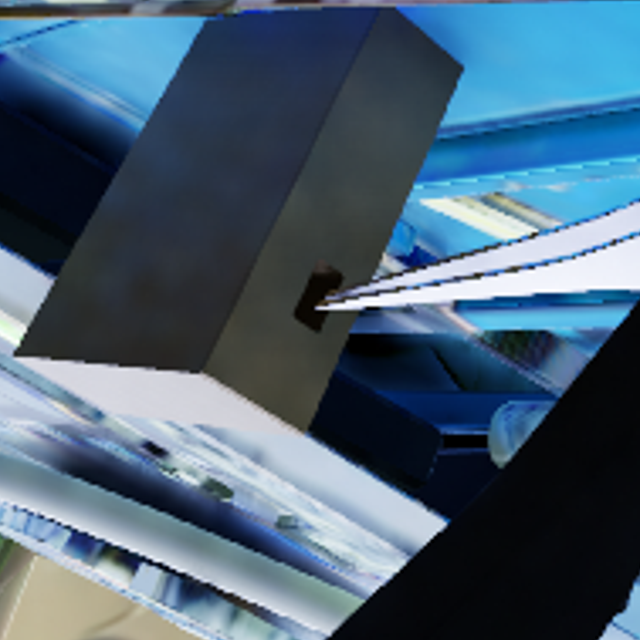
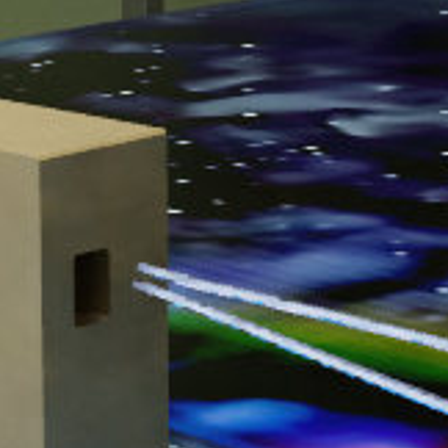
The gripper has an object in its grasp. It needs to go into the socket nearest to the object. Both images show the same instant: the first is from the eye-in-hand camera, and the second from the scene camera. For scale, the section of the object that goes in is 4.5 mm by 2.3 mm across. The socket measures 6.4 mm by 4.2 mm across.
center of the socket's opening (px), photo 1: (318, 295)
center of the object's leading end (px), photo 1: (324, 301)
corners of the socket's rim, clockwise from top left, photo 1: (319, 257), (345, 276), (318, 334), (291, 316)
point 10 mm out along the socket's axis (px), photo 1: (382, 298)
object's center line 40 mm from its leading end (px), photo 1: (607, 248)
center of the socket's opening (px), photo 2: (91, 287)
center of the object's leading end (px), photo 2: (137, 276)
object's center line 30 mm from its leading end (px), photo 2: (430, 369)
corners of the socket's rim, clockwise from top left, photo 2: (73, 255), (109, 247), (109, 319), (74, 328)
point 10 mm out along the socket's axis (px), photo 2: (176, 307)
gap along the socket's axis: 3.6 mm
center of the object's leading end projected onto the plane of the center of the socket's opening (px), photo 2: (107, 269)
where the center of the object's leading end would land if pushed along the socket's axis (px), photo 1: (301, 299)
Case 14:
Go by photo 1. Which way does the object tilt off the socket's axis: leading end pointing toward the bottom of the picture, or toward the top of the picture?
down
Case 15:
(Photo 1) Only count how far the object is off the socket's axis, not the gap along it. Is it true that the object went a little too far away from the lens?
No
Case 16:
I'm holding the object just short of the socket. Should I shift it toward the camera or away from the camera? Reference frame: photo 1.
I should shift it away from the camera.
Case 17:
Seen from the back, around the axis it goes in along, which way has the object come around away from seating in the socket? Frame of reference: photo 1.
Clockwise
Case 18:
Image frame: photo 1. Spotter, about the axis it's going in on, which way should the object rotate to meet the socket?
Counterclockwise
